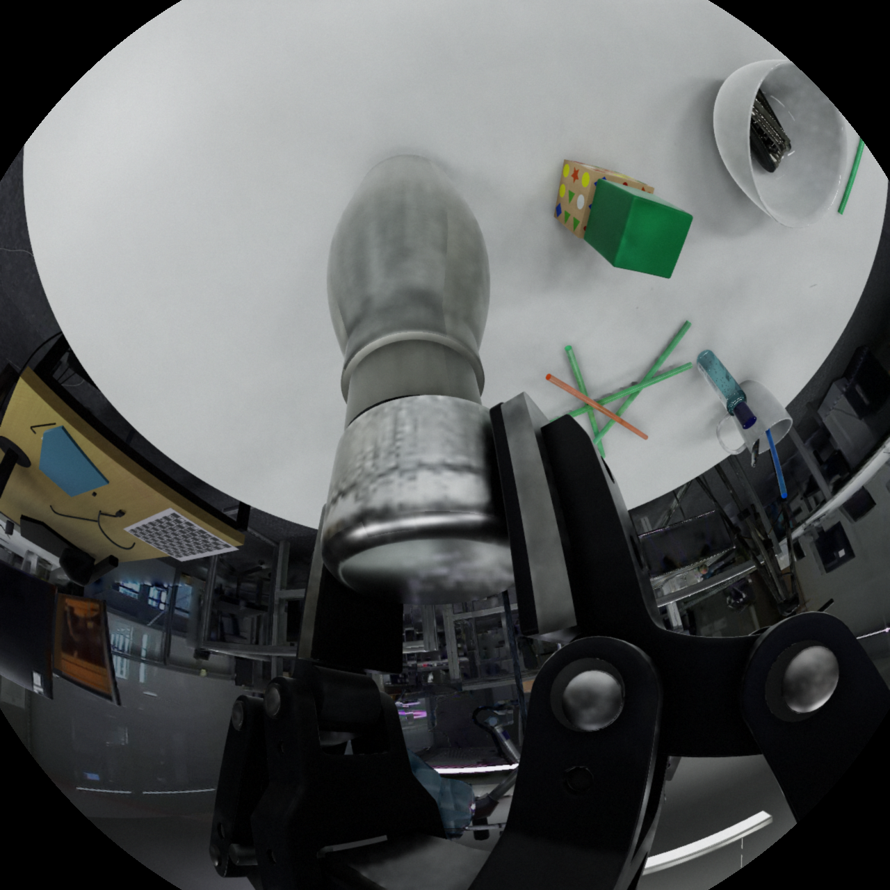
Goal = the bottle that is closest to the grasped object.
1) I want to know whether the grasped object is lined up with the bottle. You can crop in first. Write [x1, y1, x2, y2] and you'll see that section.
[270, 340, 560, 630]
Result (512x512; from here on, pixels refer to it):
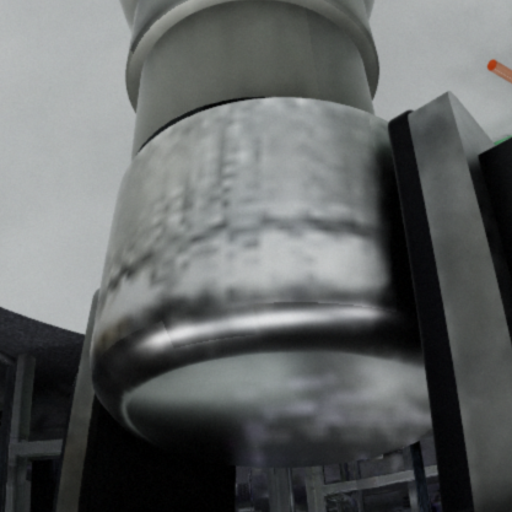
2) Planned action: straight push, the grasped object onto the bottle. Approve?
No. Tilt the grasped object's back end 3° right and 4° farther from the camera, pivoting on its leading end. Shift the grasped object 2.5 mm left. Then push it straight on.
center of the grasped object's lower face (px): x=281, y=214
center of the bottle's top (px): x=258, y=190
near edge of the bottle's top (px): x=250, y=95
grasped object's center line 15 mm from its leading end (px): x=284, y=323
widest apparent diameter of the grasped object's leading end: 322 px
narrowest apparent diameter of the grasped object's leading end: 212 px
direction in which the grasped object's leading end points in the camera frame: [-0.04, -0.74, 0.67]
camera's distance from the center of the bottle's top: 7.8 cm
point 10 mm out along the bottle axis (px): x=263, y=259
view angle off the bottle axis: 52°
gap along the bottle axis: 3.7 mm
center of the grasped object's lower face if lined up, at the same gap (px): x=260, y=214
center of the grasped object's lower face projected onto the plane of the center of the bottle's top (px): x=279, y=190
